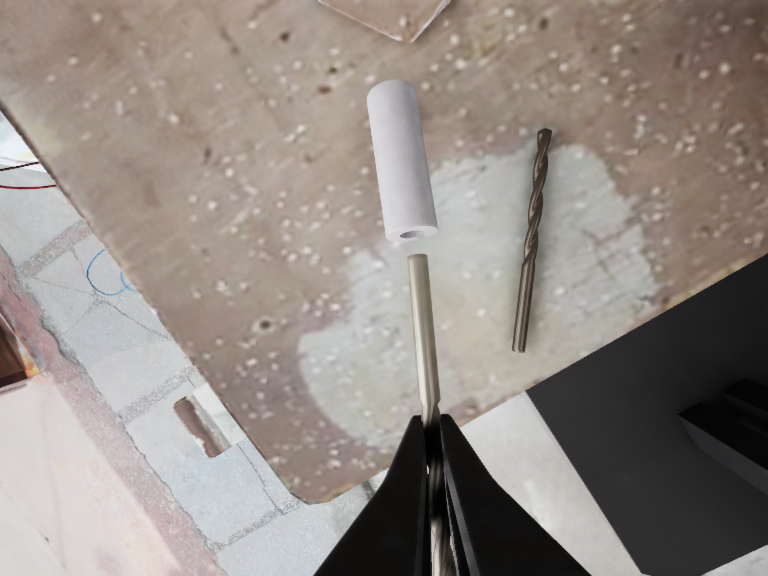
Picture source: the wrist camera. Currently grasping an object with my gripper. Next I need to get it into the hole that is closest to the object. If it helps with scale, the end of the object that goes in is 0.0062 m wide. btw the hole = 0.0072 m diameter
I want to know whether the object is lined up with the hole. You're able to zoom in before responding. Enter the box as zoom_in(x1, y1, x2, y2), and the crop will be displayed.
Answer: zoom_in(340, 220, 480, 360)
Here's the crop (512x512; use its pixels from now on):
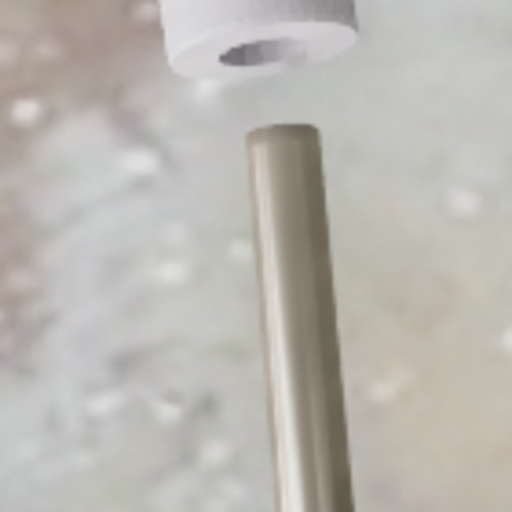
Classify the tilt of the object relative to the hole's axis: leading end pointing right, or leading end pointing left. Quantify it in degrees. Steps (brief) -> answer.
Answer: Leading end at [282, 133]
20 mm back along its center line: [303, 377]
If it were straight, that would be at [318, 376]
The difference has a component of 15.1 px left
At about 12.61 px/mm, that's 15.1 / 12.61 = 1.2 mm
Its back end leans asin(1.2 / 20) = 3° that way, so its leading end points right
=> Right, 3 degrees
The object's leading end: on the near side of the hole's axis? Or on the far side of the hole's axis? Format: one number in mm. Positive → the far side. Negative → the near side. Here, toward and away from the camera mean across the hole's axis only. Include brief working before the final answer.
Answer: Leading end at [282, 133], hole at [263, 52]
Gap along the axis ≈ 5.8 mm
Pushed straight in, it lands at [271, 65]
Its miss has a component of 13.6 px to the far side
Scale that way ≈ 3.24 px/mm
Offset = 13.6 / 3.24 = 4.2 mm
=> 4.2
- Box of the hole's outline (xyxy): [218, 37, 308, 66]
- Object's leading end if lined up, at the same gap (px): [274, 123]
